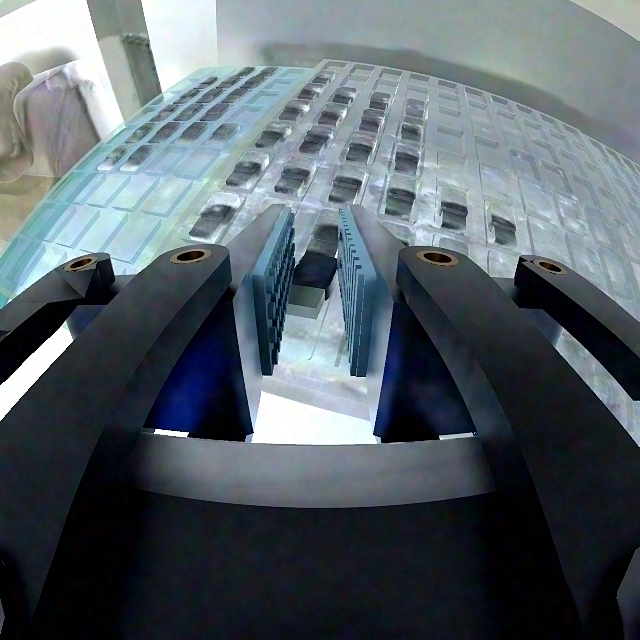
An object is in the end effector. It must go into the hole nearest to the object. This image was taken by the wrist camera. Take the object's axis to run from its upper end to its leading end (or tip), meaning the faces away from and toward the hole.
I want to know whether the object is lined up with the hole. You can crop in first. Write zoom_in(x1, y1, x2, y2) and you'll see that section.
zoom_in(210, 230, 370, 390)
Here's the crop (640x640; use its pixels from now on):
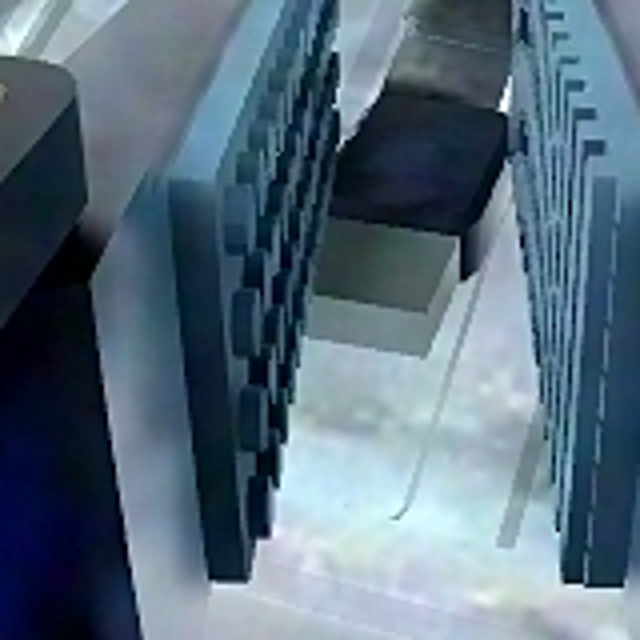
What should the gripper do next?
Swing the object's upper end 20° to the near side, pivoting on its leading end. Shift the object 4.5 mm left and 2.1 mm to the near side. Then slide it straight in.
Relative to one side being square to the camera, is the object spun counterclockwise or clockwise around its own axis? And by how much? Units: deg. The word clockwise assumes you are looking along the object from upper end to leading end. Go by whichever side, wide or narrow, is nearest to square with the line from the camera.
Clockwise, 17°
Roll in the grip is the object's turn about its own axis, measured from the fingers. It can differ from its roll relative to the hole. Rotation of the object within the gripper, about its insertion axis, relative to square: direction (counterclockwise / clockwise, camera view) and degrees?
clockwise, 15°
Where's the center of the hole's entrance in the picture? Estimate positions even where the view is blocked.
x=356, y=321
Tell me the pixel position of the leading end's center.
x=404, y=251
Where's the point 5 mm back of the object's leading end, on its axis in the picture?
x=403, y=203
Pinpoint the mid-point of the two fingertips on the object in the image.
x=425, y=40
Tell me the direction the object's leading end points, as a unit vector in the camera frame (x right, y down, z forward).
[0.00, 0.75, 0.66]
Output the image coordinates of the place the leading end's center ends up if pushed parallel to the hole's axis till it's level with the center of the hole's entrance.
x=405, y=298
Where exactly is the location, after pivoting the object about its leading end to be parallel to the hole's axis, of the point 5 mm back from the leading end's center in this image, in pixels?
x=403, y=217
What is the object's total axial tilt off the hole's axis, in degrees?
20°
